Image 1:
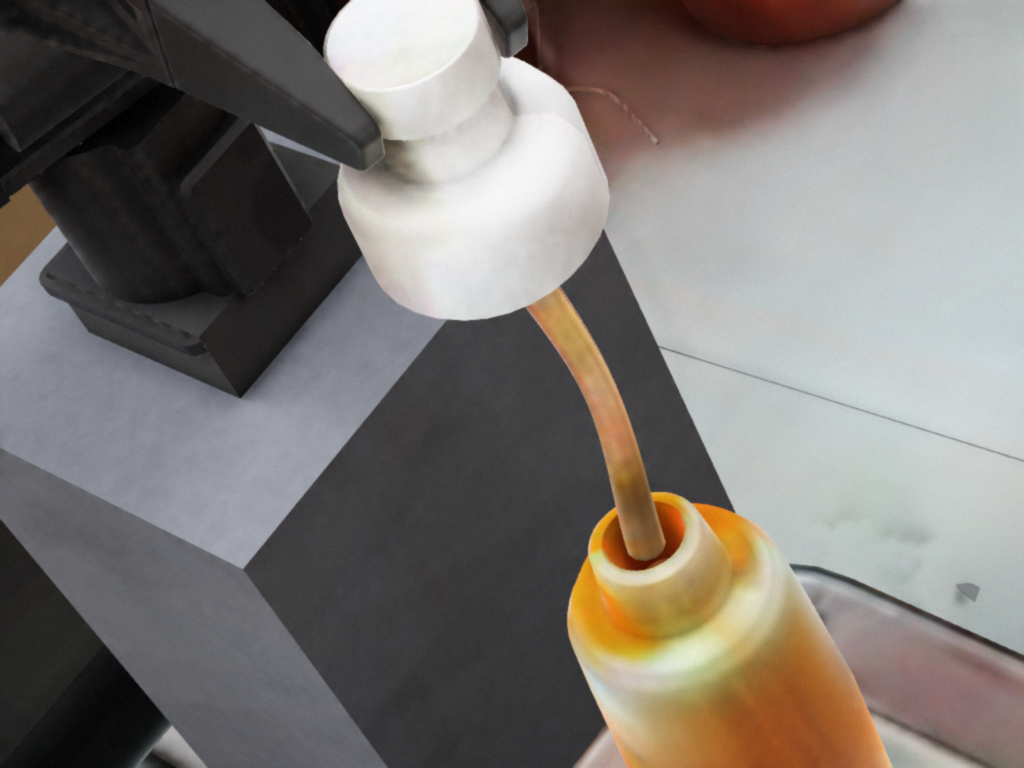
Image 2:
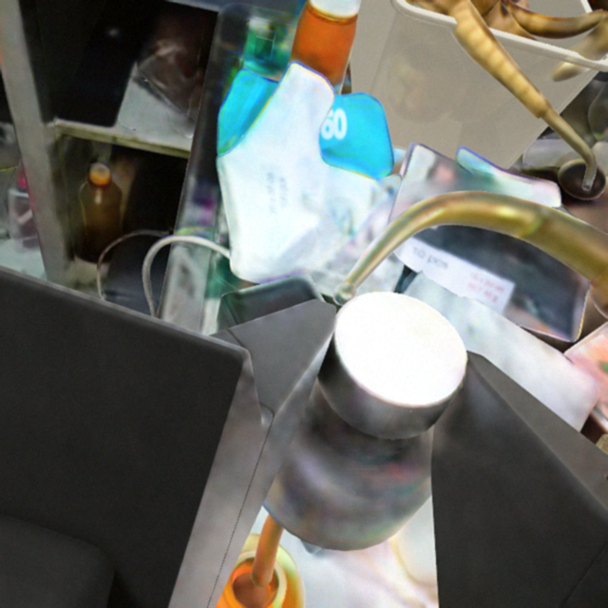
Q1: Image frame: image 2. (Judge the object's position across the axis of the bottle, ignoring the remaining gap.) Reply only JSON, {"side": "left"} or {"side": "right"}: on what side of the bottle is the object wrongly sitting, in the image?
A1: {"side": "right"}
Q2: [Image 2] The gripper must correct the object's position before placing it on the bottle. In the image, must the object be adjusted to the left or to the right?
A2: To the left
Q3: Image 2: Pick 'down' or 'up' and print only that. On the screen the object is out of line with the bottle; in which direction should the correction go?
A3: down
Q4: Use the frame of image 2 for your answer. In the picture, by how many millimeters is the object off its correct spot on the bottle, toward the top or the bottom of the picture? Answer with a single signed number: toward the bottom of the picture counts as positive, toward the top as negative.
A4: -2.0 mm
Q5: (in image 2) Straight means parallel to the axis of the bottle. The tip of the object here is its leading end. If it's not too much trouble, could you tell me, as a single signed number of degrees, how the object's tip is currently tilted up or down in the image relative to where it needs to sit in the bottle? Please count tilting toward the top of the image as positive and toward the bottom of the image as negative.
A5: -4°
